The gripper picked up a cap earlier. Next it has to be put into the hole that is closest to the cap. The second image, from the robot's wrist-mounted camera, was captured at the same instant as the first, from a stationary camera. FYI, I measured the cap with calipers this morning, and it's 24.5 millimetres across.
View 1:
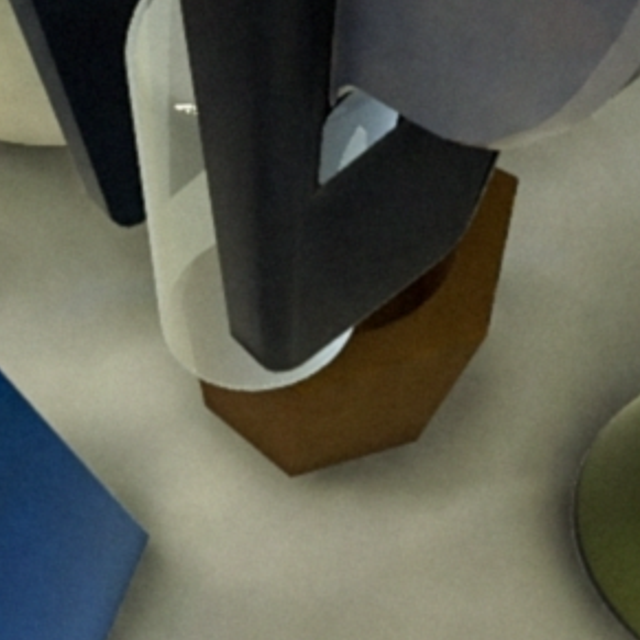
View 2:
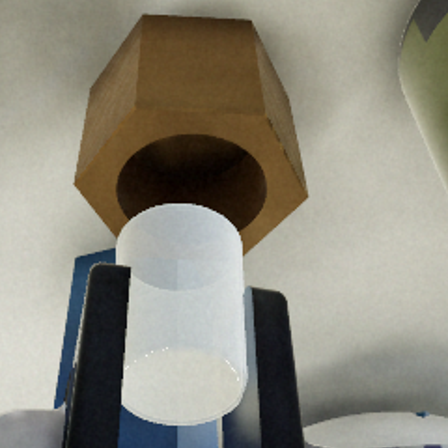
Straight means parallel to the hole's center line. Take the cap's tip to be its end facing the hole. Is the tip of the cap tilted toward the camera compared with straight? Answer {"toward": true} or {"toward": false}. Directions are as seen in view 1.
{"toward": true}
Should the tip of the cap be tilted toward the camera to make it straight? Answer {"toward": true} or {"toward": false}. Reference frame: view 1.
{"toward": false}
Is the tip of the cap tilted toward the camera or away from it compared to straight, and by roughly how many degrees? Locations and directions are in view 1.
Toward the camera, 2.7°
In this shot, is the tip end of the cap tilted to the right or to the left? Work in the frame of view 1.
It's tilted to the left.
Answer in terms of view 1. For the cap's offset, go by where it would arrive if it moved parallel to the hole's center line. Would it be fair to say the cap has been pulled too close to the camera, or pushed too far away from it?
pulled
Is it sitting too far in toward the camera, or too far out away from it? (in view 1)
Too far in toward the camera
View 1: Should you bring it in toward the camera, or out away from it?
Out away from it
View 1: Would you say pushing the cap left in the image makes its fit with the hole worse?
Yes
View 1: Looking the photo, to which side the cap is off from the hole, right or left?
Left
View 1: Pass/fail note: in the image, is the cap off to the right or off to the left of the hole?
Off to the left
